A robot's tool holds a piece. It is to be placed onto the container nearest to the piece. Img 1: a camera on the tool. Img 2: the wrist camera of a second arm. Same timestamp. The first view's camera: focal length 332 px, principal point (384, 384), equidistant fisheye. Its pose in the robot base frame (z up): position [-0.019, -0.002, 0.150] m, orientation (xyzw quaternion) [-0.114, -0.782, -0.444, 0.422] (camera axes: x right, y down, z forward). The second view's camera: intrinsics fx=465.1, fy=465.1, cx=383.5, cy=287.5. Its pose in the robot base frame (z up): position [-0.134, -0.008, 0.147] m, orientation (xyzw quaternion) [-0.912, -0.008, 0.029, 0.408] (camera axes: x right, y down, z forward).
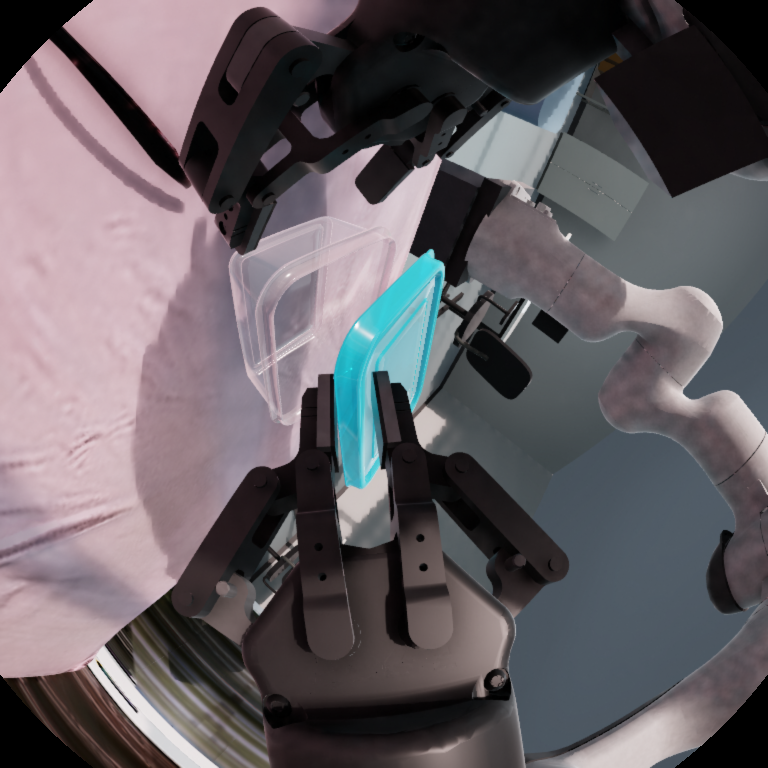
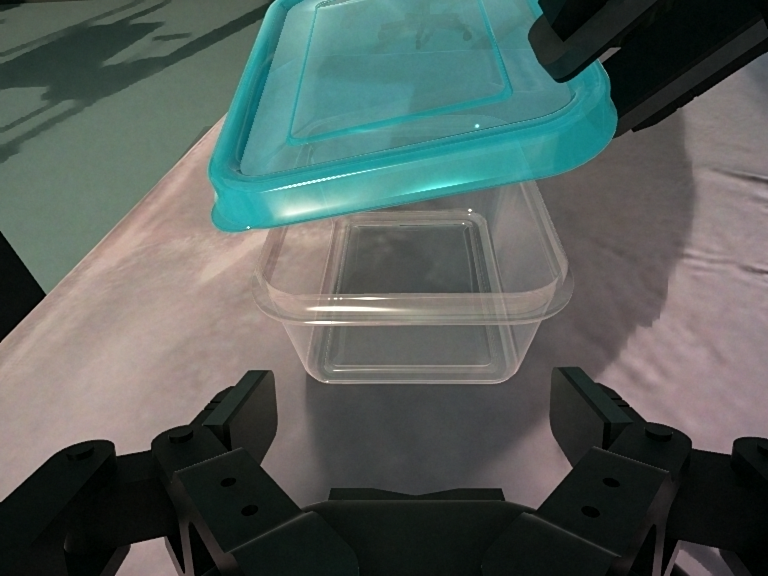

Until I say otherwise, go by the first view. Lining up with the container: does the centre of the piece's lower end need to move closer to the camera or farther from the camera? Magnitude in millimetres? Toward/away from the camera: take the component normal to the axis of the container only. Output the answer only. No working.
5.8 mm closer
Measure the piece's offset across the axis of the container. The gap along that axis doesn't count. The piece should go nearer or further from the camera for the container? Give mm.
Nearer, 5.8 mm.
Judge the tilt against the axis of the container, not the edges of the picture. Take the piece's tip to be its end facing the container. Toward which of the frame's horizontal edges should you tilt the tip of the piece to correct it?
Toward the top edge
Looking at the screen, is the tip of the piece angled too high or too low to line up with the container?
Too low
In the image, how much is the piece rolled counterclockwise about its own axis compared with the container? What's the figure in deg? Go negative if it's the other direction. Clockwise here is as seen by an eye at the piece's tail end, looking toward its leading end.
1
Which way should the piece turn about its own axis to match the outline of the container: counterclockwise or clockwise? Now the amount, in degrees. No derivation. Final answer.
1 degree clockwise
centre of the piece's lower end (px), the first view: (387, 380)
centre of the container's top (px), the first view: (334, 340)
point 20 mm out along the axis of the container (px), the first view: (357, 357)
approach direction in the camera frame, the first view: [-0.76, -0.60, 0.25]
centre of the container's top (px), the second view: (408, 182)
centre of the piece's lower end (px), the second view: (396, 63)
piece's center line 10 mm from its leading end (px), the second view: (390, 33)
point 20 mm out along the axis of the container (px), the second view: (407, 133)
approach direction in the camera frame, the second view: [0.05, 0.75, 0.67]
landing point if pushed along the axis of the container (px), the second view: (399, 177)
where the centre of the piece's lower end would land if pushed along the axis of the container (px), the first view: (337, 342)
